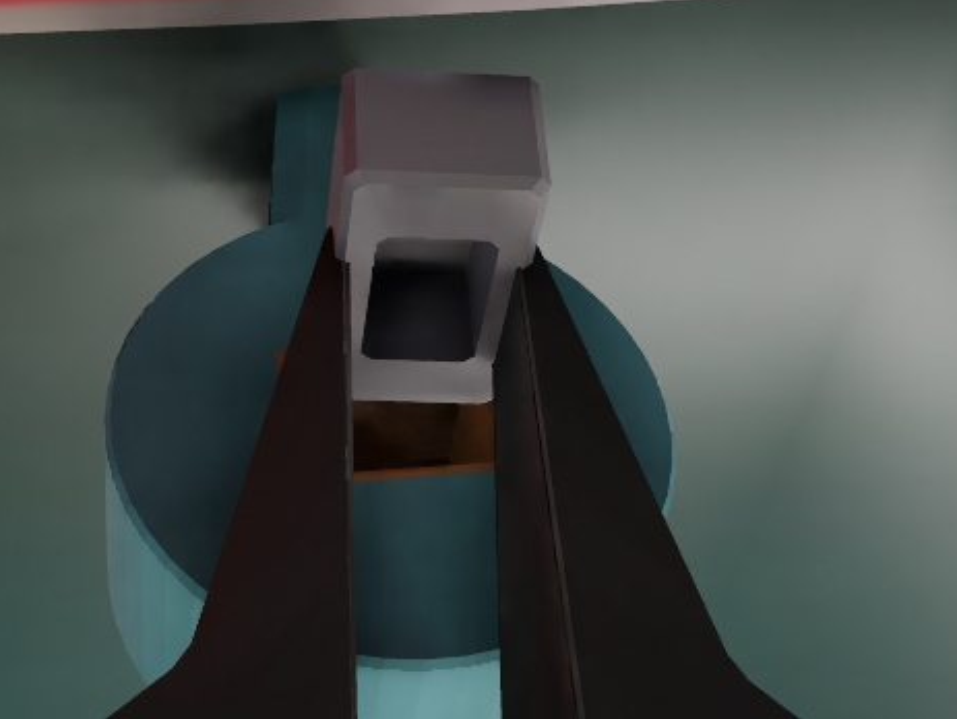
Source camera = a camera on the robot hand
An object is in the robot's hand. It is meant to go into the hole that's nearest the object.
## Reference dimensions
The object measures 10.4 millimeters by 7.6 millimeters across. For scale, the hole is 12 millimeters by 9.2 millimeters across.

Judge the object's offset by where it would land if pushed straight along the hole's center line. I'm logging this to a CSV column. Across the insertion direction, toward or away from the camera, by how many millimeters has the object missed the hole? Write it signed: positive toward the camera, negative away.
1.9
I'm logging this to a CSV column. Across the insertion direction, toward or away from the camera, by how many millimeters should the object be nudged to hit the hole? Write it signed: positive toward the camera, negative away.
-1.9
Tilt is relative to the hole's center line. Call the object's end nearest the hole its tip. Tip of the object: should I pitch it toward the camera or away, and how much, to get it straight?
Toward, 4°
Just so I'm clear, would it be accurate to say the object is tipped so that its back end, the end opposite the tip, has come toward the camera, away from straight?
Yes
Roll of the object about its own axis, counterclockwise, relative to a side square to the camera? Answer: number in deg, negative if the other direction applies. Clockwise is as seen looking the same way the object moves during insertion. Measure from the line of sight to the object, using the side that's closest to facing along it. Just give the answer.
10
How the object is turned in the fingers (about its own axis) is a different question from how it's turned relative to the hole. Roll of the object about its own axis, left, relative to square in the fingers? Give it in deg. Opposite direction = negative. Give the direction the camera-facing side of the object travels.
-1
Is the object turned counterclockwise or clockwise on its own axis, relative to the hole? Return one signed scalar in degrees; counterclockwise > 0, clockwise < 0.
-7
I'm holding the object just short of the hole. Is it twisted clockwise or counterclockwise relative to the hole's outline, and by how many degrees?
Clockwise, 7 degrees.
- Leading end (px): [405, 353]
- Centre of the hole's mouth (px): [393, 409]
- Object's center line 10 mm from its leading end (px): [424, 245]
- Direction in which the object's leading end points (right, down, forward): [-0.08, 0.66, 0.75]
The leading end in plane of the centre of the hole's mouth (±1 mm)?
No
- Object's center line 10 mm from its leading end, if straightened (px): [425, 235]
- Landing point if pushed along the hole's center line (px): [392, 433]
